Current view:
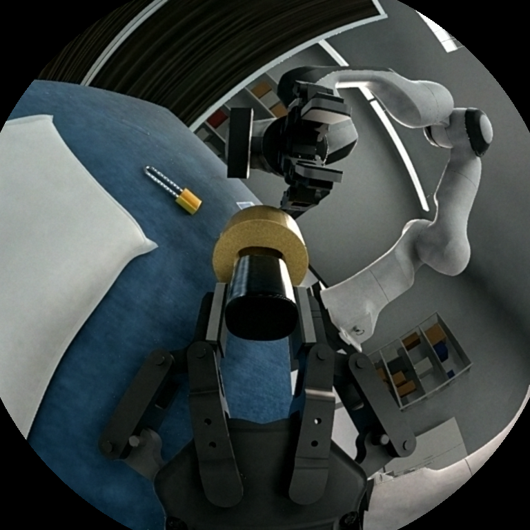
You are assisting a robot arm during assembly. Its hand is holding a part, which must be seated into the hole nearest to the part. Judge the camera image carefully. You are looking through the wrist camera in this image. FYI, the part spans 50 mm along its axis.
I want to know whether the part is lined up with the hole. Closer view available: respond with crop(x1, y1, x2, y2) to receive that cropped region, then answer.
crop(190, 210, 330, 350)
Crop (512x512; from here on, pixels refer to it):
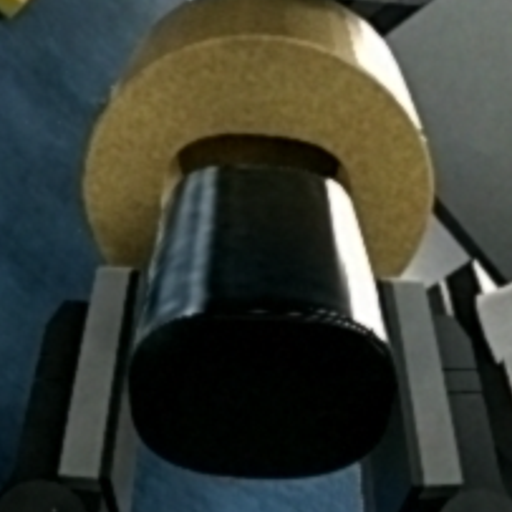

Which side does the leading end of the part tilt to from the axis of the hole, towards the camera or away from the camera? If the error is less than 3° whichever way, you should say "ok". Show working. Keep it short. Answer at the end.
If it were straight, the part would be seen about 34° from end-on
It's seen about 28° from end-on
Its back end leans 34 - 28 = 6° towards the camera, so its leading end points away from the camera
So: Away

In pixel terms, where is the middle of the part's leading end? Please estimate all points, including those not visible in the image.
[256, 239]

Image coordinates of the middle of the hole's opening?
[256, 206]

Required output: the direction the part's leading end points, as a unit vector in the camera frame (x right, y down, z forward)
[-0.04, -0.42, 0.91]

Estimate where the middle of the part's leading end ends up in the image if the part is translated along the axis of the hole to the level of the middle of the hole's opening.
[258, 204]
